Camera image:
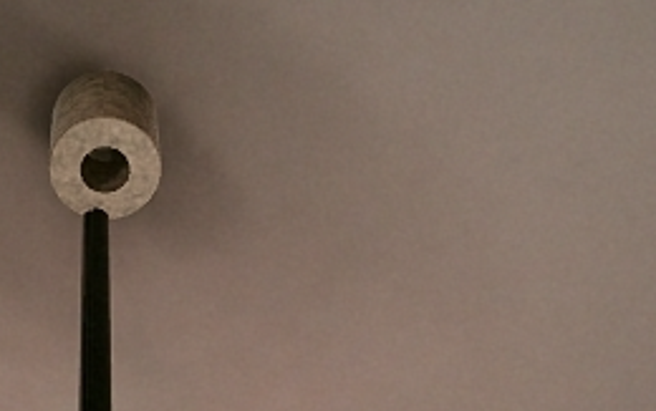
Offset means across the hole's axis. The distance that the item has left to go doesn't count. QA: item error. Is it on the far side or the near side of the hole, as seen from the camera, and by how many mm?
Far side, 4.1 mm
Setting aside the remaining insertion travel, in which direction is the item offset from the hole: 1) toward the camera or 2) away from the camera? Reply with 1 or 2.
2
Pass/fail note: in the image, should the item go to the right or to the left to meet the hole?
To the right
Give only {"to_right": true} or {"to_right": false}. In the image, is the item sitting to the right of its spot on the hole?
{"to_right": false}
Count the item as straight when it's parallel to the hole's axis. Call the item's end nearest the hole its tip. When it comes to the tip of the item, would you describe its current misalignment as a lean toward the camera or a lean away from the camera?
Toward
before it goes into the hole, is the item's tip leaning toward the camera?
yes
